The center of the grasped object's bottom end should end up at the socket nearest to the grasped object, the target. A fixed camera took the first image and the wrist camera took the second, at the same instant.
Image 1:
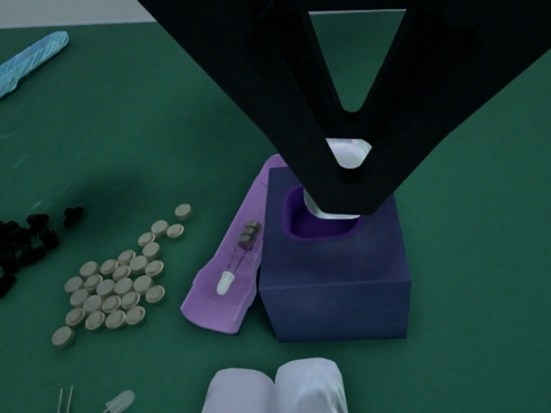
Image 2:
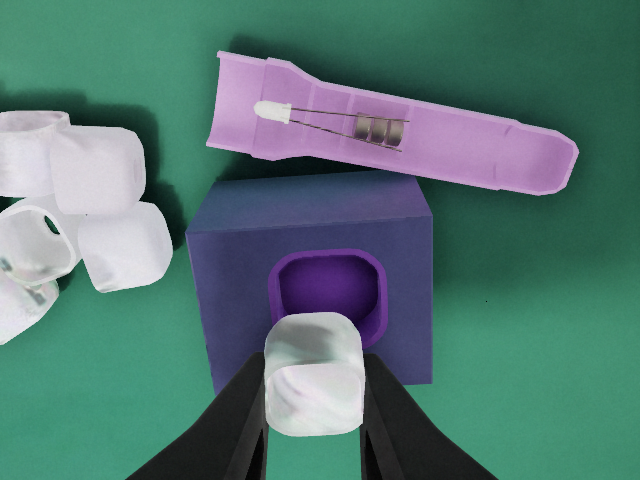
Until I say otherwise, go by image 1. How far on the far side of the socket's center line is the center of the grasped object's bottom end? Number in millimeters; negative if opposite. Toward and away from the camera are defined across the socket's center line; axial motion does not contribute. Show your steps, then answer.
Image 1: leading end at [335, 200], socket at [320, 208]
Image 2: leading end at [314, 341], socket at [328, 303]
Let g be the gap along the axis, d the offset away from image 1's camera, and s the offset to the right in image 1
s ≈ 5.0 mm
In image 1 it looks 1.8 mm out along the axis: 0.68 g + 0.73 d - 0.02 s = 1.8
In image 2 it looks -3.0 mm across the axis (right is positive): 0.99 d + 0.13 s = -3.0
Solving: g = 6.8 mm, d = -3.7 mm
So: -3.7
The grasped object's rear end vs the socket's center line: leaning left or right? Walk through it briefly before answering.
Leading end at [335, 200]
10 mm back along its center line: [337, 176]
If it were straight, that would be at [333, 176]
The difference has a component of 4.3 px right
At about 3.51 px/mm, that's 4.3 / 3.51 = 1.2 mm
Its rear end leans asin(1.2 / 10) = 7° that way, so its leading end points left
So: Right
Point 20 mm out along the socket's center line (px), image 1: [313, 162]
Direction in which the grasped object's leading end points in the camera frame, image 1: [0.06, 0.68, 0.73]
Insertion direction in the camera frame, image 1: [0.18, 0.67, 0.72]
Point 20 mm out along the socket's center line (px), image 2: [328, 356]
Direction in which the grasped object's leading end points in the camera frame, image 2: [0.00, -0.51, 0.86]
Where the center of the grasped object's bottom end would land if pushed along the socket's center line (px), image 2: [315, 324]
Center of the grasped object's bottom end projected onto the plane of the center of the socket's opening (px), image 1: [337, 215]
